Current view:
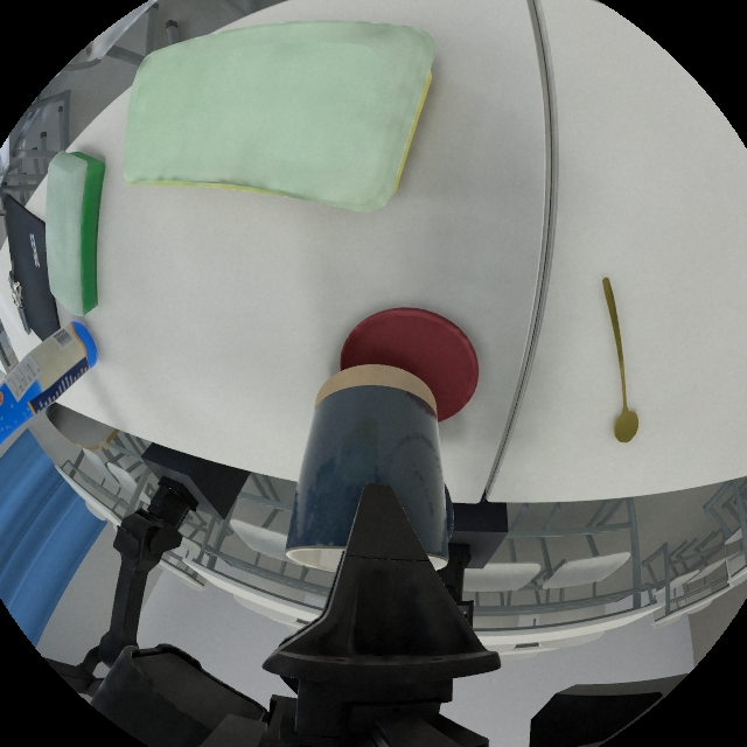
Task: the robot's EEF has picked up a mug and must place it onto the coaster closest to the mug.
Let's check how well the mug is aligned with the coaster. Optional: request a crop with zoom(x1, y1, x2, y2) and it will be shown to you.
zoom(210, 210, 550, 550)
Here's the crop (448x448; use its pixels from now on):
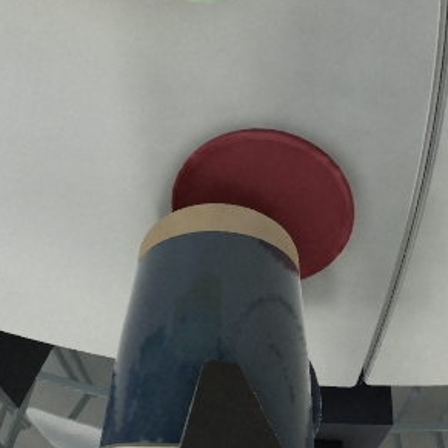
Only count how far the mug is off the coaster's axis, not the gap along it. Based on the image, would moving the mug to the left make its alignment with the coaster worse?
Yes
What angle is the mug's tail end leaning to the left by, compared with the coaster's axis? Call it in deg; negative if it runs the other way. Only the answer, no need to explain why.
-10
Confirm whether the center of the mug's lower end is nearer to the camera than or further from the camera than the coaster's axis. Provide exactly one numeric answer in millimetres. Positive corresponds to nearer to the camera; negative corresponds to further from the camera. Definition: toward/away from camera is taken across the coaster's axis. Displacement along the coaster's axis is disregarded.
-22.2
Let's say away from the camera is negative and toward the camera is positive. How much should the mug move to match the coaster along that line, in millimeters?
+22.2 mm
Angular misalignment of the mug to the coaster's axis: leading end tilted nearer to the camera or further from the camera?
Nearer
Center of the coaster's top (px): [260, 218]
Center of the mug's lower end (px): [218, 256]
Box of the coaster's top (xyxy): [171, 131, 354, 285]
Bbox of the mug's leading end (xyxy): [145, 201, 293, 298]
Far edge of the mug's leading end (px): [208, 297]
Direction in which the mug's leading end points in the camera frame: [0.05, -0.69, 0.72]
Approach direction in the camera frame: [0.20, -0.57, 0.80]
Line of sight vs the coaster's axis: 36 degrees
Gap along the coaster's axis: 9.3 mm
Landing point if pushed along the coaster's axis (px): [222, 245]
